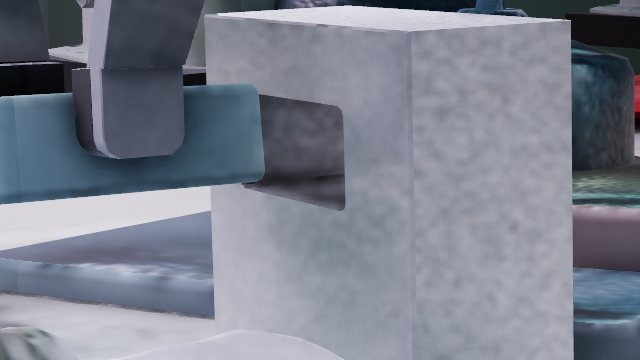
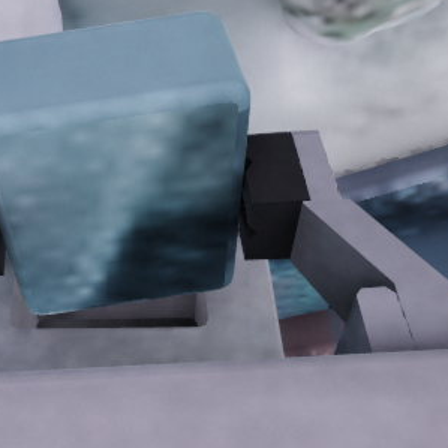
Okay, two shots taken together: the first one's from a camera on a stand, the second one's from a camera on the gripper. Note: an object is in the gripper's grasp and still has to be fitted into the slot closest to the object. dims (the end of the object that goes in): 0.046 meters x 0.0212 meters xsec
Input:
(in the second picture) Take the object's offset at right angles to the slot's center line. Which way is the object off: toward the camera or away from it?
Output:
Toward the camera, 4.4 mm.
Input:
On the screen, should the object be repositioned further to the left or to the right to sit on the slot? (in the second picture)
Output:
It should be repositioned further to the left.
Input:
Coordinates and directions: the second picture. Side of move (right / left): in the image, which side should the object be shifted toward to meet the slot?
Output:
Left
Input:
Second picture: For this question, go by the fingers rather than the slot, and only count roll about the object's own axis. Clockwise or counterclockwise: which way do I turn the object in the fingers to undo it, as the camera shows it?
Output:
clockwise
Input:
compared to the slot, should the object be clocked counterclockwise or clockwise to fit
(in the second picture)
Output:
clockwise
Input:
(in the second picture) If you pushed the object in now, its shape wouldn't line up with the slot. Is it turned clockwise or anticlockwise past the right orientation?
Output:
It's turned anticlockwise past it.
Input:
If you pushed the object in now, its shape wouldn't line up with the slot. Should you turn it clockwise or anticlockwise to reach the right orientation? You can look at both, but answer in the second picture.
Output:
Turn it clockwise.
